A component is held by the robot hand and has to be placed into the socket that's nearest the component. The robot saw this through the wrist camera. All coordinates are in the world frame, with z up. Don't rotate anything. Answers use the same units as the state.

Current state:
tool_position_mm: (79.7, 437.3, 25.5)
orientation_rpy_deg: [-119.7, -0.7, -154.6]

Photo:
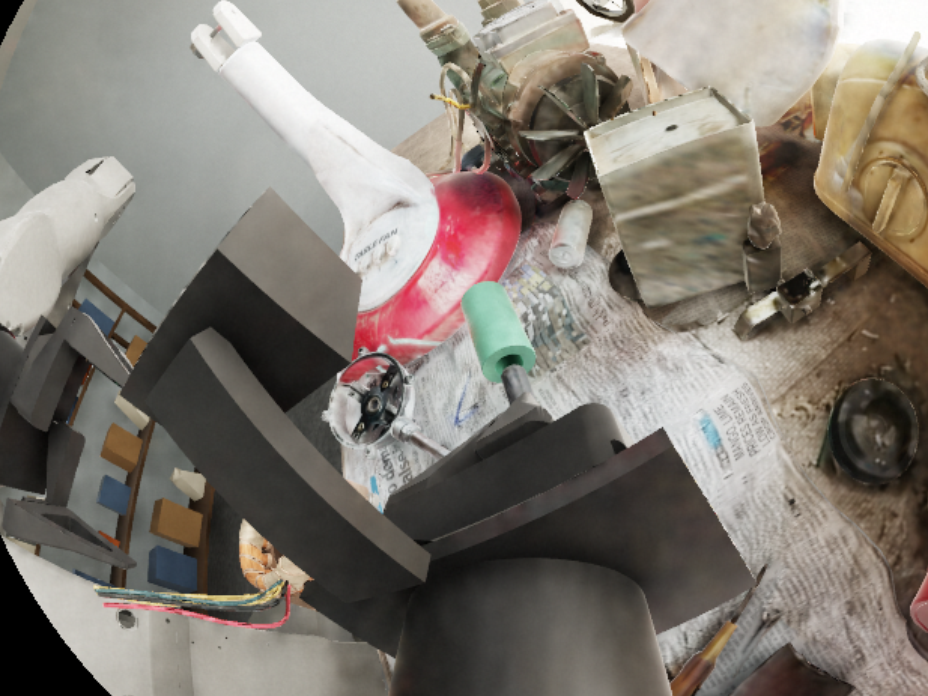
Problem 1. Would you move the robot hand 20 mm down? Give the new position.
(79.7, 437.3, 5.5)
